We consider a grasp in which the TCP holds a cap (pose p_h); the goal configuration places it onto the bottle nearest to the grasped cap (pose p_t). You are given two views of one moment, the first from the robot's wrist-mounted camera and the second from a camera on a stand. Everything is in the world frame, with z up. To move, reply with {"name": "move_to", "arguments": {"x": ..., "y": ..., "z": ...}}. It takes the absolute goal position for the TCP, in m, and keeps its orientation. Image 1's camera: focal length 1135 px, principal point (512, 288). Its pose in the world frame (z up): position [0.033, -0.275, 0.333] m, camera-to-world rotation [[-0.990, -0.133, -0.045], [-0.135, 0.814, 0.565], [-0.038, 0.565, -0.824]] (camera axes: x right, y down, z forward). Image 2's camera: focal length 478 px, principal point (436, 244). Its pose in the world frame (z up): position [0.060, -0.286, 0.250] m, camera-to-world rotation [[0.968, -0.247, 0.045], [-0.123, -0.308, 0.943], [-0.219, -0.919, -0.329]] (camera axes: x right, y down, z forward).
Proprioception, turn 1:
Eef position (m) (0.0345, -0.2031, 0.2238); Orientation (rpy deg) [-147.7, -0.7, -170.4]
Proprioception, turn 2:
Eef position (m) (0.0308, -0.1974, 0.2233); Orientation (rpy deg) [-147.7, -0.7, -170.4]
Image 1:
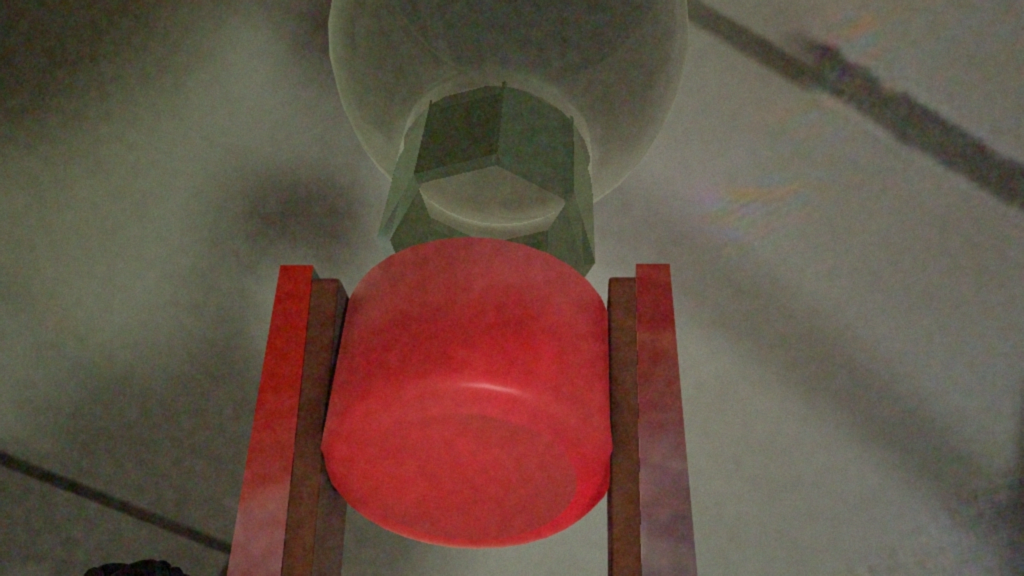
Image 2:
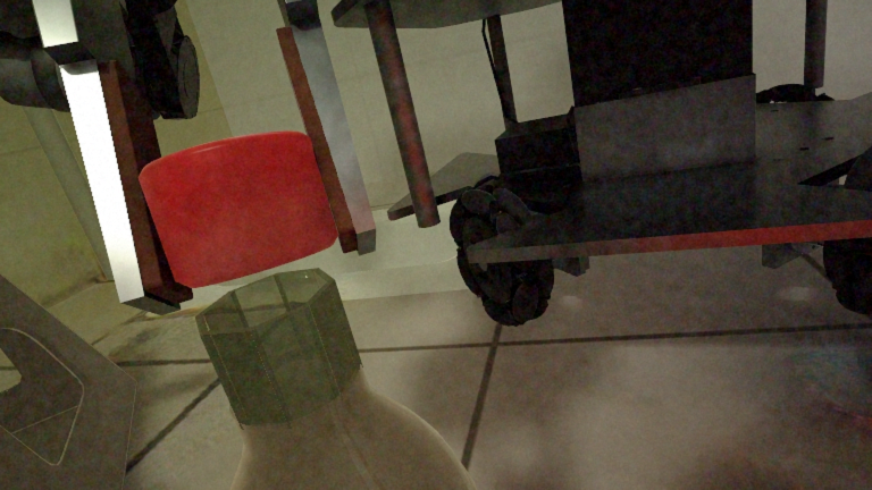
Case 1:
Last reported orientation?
[-147.7, -0.7, -170.4]
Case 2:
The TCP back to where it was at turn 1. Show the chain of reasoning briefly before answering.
Now at (0.0308, -0.1974, 0.2233)
Move by (0.0037, -0.0057, 0.0005)
x: 0.0308 + 0.0037 = 0.0345
y: -0.1974 - 0.0057 = -0.2031
z: 0.2233 + 0.0005 = 0.2238
Answer: {"name": "move_to", "arguments": {"x": 0.0345, "y": -0.2031, "z": 0.2238}}
